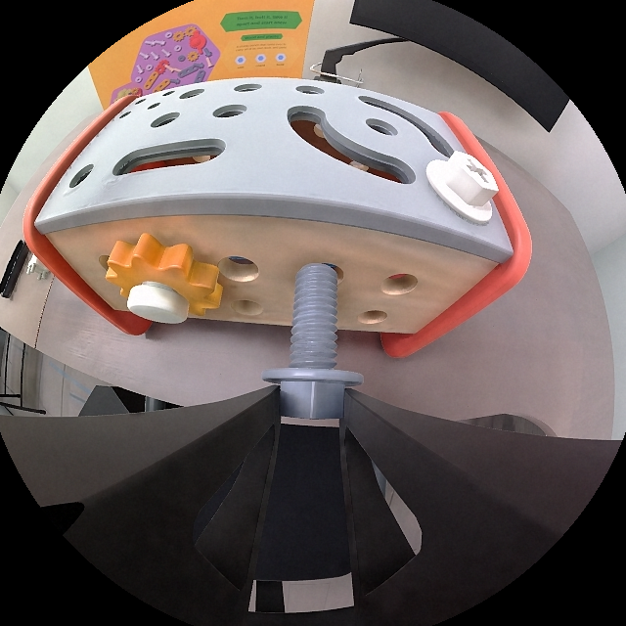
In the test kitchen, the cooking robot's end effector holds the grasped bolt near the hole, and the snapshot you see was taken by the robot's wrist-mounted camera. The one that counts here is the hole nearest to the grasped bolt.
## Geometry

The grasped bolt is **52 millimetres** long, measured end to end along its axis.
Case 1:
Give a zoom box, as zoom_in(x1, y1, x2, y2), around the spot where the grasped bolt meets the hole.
zoom_in(230, 220, 440, 430)
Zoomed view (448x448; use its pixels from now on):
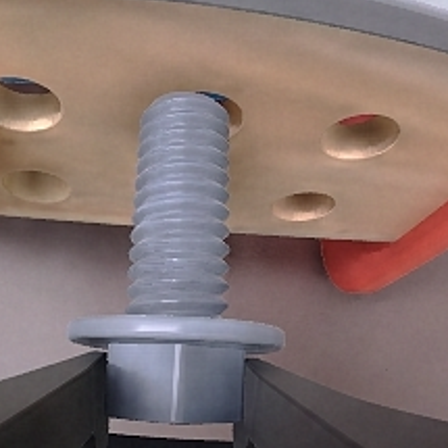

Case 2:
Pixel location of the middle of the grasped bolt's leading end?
[187, 110]

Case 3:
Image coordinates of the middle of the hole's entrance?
[198, 119]

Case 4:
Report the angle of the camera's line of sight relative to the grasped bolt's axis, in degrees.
58.0

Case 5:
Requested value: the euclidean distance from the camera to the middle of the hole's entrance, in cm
9.5 cm

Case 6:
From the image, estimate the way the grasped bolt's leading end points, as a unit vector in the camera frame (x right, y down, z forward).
[0.04, -0.93, 0.37]

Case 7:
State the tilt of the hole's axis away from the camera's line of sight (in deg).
54.4

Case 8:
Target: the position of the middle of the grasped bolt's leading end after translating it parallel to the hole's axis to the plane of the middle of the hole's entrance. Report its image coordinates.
[187, 100]

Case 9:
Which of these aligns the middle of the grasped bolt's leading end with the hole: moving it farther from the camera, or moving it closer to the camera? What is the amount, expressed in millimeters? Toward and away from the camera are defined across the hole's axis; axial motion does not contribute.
6 mm farther

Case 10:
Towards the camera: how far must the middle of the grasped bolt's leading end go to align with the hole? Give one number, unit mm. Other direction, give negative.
-6

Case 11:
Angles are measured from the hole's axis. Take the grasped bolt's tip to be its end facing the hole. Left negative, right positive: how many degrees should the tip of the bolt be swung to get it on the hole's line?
-1.6°

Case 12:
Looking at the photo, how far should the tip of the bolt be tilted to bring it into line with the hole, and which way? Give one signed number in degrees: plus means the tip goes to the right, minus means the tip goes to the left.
-1.6°

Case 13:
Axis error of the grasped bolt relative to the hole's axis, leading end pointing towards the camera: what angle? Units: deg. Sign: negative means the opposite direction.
4.6

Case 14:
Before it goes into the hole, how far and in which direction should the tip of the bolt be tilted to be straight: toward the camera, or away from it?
4.6° away from the camera

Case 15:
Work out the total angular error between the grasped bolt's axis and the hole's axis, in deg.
4.9
